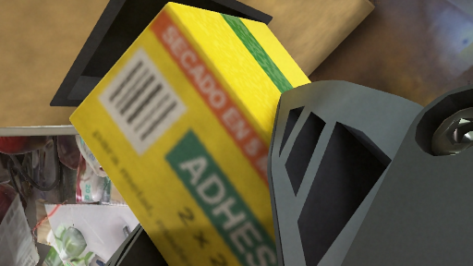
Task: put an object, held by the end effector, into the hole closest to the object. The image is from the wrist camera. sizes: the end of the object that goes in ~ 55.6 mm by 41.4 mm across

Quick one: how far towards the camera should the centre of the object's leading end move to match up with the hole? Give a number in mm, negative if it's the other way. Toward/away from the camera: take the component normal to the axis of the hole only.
-7.0
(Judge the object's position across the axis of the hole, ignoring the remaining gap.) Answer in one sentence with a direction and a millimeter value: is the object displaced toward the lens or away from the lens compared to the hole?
It is displaced 7.0 mm toward the lens.
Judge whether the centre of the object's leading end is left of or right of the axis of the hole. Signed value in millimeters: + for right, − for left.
-0.7
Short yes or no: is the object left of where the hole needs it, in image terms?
Yes
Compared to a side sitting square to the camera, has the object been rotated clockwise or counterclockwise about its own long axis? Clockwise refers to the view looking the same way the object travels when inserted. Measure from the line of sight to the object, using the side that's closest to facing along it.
counterclockwise
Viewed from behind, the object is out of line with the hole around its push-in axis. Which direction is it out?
Clockwise
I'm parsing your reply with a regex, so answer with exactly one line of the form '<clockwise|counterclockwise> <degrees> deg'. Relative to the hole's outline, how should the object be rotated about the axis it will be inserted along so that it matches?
counterclockwise 1.5 deg
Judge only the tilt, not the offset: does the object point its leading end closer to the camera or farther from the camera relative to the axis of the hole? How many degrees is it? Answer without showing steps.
closer, 12.0°
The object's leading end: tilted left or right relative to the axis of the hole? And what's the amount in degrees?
left, 0.9°
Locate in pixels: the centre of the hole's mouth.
(176, 55)
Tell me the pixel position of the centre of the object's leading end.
(178, 62)
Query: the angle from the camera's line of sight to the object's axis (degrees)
69.1°
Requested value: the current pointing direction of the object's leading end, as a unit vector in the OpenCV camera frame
[-0.60, -0.79, 0.13]
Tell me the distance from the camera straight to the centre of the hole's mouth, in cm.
12.4 cm
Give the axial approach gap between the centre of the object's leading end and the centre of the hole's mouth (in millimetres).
6.8 mm
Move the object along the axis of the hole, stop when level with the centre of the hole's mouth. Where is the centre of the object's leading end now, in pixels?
(166, 46)
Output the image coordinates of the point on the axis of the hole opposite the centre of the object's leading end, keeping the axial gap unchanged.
(187, 70)
